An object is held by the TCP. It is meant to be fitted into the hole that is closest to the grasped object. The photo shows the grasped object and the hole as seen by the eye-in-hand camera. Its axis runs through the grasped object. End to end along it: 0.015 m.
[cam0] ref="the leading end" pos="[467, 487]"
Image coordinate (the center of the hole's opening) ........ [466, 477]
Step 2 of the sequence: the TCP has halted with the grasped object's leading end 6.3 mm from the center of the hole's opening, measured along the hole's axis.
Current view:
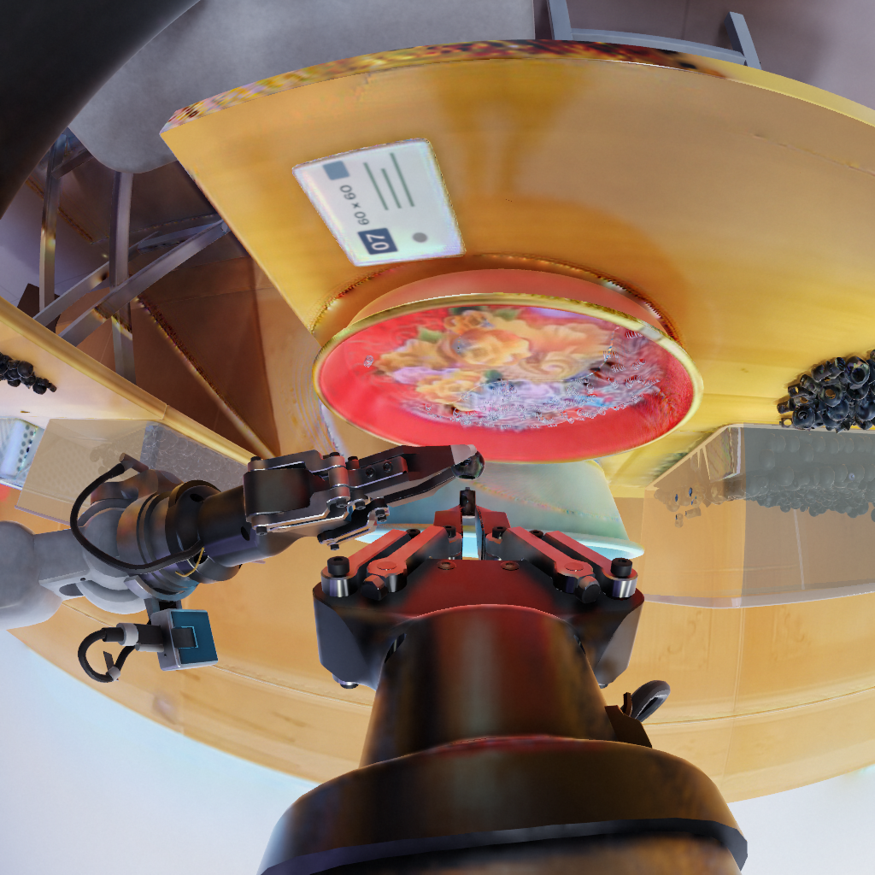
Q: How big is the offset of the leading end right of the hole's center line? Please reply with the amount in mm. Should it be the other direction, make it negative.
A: 0.8
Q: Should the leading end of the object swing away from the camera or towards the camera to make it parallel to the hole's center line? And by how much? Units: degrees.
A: 0°
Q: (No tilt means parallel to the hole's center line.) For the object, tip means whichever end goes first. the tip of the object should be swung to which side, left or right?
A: right
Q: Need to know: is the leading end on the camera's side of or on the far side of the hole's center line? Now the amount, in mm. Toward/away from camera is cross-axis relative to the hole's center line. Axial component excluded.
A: Can't tell exactly from this view: probably between 9.0 mm to the camera's side and 2.0 mm to the far side. I'd look again from closer, or from another side.
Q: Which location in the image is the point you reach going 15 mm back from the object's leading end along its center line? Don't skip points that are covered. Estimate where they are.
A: [467, 516]
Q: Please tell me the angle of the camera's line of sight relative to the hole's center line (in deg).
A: 77°
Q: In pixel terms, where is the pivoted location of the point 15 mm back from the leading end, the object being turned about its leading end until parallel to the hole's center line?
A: [465, 516]
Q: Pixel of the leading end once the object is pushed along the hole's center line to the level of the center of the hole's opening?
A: [468, 475]
